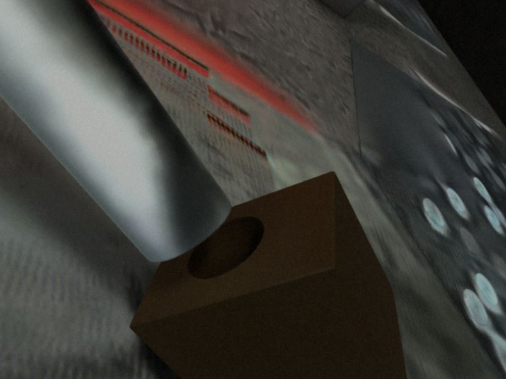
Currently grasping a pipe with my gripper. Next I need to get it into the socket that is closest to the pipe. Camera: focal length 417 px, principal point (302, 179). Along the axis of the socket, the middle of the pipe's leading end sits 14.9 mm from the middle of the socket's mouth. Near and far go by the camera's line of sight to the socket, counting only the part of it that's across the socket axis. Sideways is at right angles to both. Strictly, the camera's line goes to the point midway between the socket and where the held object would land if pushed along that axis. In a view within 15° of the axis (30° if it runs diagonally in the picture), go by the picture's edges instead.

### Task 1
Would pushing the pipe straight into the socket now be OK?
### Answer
Not yet. Swing the pipe's rear end 2° toward the viewer, pivoting on its leading end. Move the pipe 4.5 mm to the right and 11.3 mm away from the viewer. Then slide it straight in.
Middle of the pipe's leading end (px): (191, 231)
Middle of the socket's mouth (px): (225, 245)
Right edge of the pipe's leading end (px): (230, 201)
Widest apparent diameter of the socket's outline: 89 px
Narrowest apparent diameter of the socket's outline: 43 px
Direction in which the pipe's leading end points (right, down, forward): [0.45, 0.77, 0.44]
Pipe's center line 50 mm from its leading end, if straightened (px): (30, 20)
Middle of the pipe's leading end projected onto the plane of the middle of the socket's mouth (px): (225, 275)
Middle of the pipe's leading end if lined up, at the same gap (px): (195, 204)
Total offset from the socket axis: 12.2 mm
